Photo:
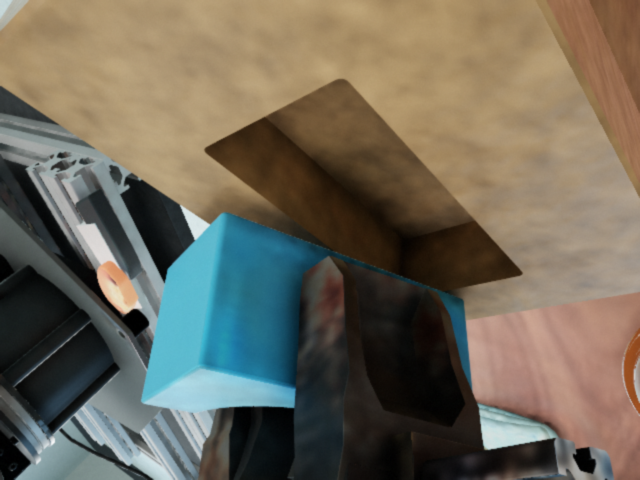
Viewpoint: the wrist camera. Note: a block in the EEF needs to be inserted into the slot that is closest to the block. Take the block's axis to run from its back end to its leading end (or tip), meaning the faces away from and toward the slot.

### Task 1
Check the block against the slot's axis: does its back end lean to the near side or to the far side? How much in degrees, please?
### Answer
0°
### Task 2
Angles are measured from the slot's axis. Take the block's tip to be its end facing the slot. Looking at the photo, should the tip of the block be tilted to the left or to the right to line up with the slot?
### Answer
To the right.
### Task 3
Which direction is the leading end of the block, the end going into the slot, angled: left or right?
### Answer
left
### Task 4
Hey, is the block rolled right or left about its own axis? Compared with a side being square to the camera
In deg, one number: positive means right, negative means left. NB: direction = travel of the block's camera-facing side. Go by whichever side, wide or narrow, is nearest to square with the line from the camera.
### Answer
33
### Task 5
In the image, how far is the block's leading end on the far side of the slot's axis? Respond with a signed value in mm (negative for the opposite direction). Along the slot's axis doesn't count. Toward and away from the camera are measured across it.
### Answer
23.4
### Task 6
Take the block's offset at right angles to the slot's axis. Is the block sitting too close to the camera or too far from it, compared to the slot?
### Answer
Too far
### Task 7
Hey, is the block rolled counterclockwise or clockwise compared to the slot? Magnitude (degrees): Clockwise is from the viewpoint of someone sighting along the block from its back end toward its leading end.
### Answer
counterclockwise, 17°
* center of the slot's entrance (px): x=378, y=218
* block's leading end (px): x=320, y=284
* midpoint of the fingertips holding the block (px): x=340, y=305
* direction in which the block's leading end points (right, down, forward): [0.04, -0.86, 0.51]
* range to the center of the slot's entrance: 10.9 cm
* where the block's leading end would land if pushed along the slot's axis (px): x=322, y=268
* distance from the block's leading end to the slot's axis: 25.5 mm
